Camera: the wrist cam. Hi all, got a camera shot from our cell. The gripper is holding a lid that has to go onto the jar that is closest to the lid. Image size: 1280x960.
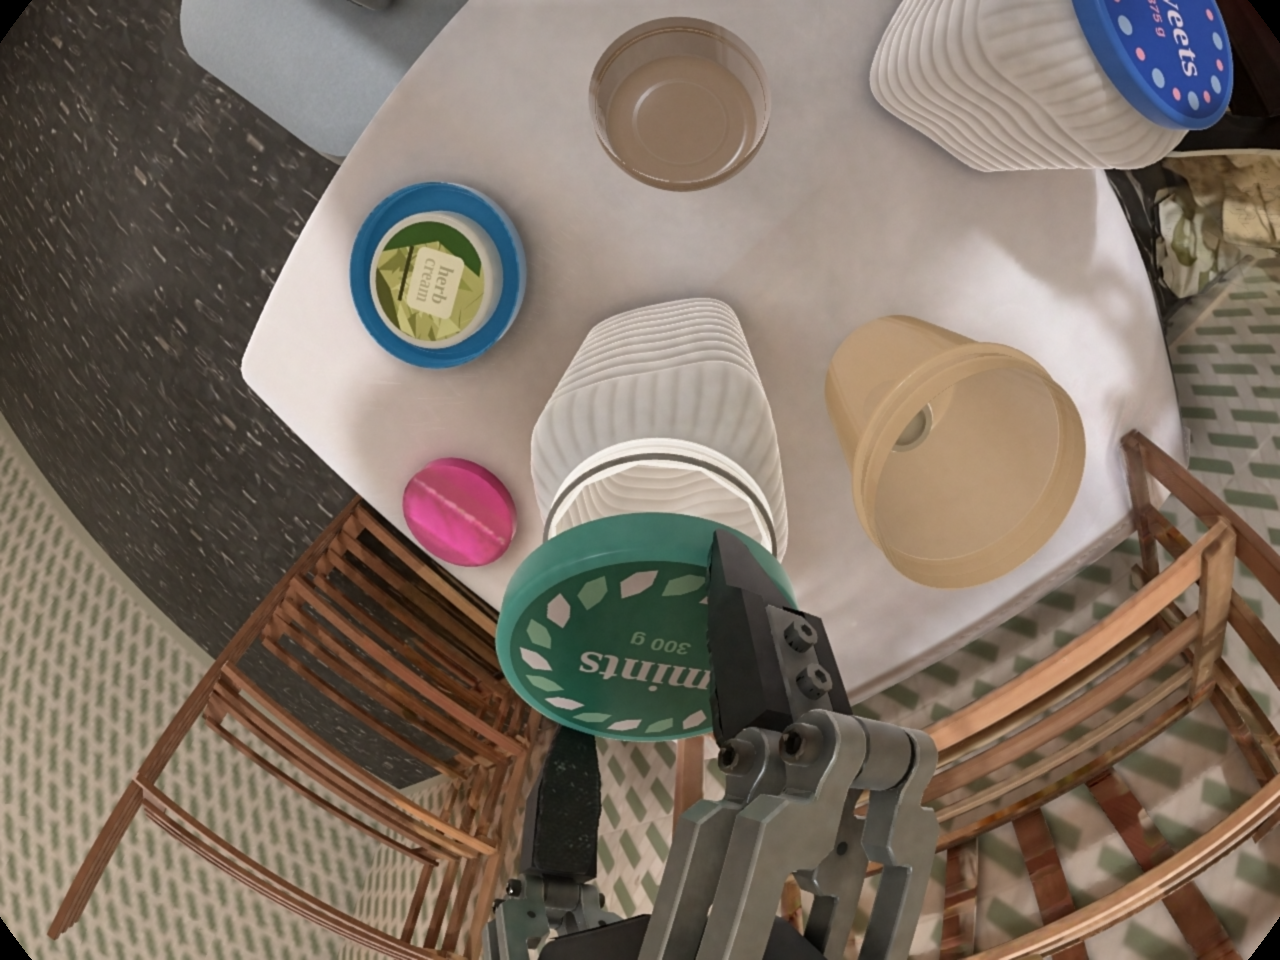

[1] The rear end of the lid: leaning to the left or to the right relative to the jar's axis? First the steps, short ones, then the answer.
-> Leading end at [649, 633]
10 mm back along its center line: [650, 658]
If it were straight, that would be at [647, 657]
The difference has a component of 3.1 px to the right
At about 3.54 px/mm, that's 3.1 / 3.54 = 0.9 mm
Its rear end leans asin(0.9 / 10) = 5° that way, so its leading end points to the left
Answer: Right
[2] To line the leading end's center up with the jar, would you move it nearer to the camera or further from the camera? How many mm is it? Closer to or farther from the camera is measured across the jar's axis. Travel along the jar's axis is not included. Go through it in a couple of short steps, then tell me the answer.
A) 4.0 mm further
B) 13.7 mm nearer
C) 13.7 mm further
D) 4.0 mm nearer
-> Leading end at [649, 633], jar at [658, 561]
Gap along the axis ≈ 40.2 mm
Pushed straight on, it lands at [657, 552]
Its miss has a component of 8.9 px nearer to the camera
Scale that way ≈ 2.21 px/mm
Offset = 8.9 / 2.21 = 4.0 mm
Answer: A
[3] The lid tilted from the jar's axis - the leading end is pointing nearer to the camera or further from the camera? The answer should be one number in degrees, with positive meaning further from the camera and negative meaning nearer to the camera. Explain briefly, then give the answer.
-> If it were straight, the lid would be seen about 46° from end-on
It's seen about 48° from end-on
Its rear end leans 48 - 46 = 2° further from the camera, so its leading end points nearer to the camera
Answer: -2
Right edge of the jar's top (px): [776, 569]
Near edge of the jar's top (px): [667, 453]
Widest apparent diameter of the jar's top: 235 px
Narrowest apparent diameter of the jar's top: 187 px
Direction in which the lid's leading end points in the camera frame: [0.00, -0.53, 0.85]
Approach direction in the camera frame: [0.08, -0.49, 0.87]
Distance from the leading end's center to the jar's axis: 4.1 mm
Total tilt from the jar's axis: 5°
